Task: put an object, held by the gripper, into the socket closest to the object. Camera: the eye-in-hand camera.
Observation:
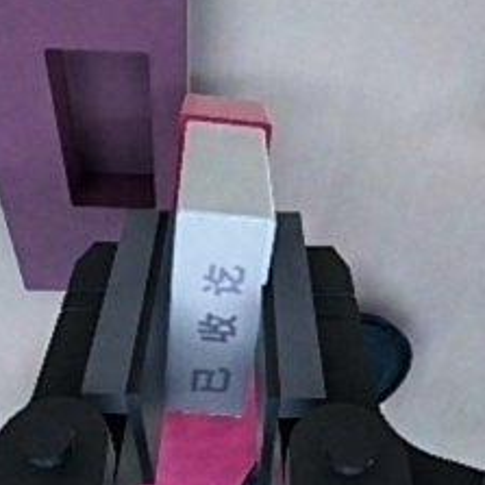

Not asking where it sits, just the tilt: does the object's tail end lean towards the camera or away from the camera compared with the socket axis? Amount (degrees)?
16° towards
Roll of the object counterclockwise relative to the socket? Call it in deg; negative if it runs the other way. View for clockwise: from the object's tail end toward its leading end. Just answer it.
-4
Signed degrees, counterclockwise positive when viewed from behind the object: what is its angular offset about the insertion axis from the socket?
-4
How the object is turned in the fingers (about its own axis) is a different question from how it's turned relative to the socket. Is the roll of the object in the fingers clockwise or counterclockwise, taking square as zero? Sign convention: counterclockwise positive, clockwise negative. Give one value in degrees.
-6
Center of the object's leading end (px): (216, 180)
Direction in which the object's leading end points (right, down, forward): [0.00, -0.49, 0.87]
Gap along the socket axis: 15.8 mm
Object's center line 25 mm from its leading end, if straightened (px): (217, 250)
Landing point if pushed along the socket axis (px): (216, 145)
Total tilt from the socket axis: 17°
